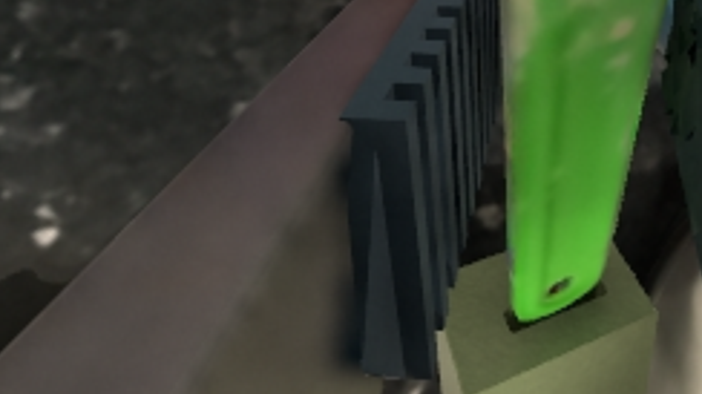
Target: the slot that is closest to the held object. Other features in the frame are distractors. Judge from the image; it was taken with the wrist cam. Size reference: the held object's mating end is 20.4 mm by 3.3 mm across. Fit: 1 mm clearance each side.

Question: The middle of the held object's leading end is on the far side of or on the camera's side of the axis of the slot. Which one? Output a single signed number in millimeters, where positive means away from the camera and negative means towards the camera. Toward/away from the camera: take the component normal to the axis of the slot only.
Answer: -2.0
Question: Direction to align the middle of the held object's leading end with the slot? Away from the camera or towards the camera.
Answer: away
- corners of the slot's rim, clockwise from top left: [502, 311], [597, 273], [608, 293], [510, 334]
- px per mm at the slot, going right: 4.7
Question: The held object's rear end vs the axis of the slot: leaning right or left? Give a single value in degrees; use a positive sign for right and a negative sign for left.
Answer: 1.7
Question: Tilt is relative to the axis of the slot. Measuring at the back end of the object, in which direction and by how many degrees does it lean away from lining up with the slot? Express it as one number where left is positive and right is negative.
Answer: -1.7°
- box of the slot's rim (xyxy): [502, 273, 608, 334]
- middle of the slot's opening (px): [556, 302]
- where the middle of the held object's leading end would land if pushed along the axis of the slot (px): [557, 311]
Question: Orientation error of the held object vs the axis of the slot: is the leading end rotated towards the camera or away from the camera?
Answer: away
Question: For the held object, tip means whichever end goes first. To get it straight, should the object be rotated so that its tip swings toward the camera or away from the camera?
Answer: Toward the camera
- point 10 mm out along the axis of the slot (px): [557, 269]
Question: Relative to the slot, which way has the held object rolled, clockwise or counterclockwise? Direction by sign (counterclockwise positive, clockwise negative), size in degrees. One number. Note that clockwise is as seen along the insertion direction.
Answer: 2.2
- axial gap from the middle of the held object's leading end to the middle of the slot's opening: 2.7 mm
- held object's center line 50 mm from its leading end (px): [572, 164]
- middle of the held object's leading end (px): [557, 302]
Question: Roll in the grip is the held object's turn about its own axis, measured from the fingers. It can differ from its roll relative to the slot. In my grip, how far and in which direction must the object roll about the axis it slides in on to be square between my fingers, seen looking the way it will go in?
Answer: 28.7° clockwise
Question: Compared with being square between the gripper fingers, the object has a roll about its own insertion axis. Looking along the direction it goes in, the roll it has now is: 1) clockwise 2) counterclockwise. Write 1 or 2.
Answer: 2
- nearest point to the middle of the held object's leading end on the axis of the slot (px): [556, 293]
